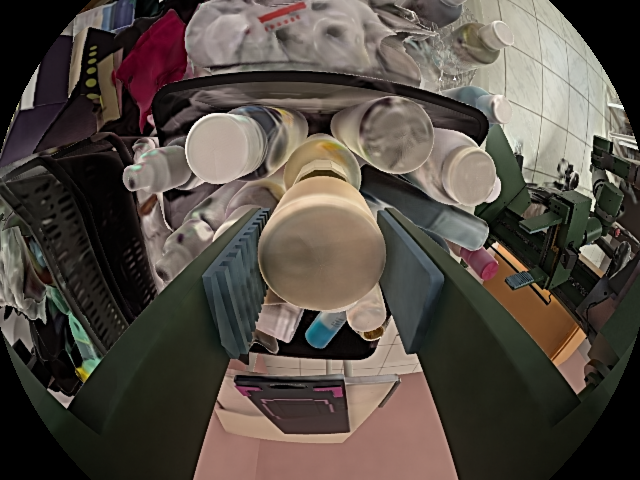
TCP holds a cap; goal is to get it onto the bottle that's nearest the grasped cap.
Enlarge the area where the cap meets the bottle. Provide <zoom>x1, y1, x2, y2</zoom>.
<zoom>250, 140, 400, 290</zoom>
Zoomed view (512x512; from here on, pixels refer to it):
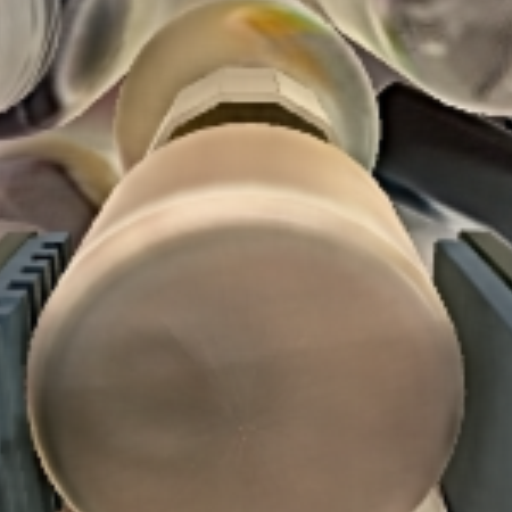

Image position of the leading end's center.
[248, 284]

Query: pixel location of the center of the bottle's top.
[247, 199]

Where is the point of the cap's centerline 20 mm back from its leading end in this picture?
[249, 359]

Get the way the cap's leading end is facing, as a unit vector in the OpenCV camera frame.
[0.00, -0.43, 0.90]

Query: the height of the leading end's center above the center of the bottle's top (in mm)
27.2

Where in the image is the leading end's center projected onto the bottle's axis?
[249, 268]

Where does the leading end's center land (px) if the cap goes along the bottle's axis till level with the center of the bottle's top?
[246, 213]

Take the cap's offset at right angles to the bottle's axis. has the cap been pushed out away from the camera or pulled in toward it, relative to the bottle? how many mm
pushed out away from the camera, 2.1 mm

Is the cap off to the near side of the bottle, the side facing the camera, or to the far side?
far

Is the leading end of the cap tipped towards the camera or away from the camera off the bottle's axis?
Away

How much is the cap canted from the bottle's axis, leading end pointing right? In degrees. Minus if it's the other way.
0
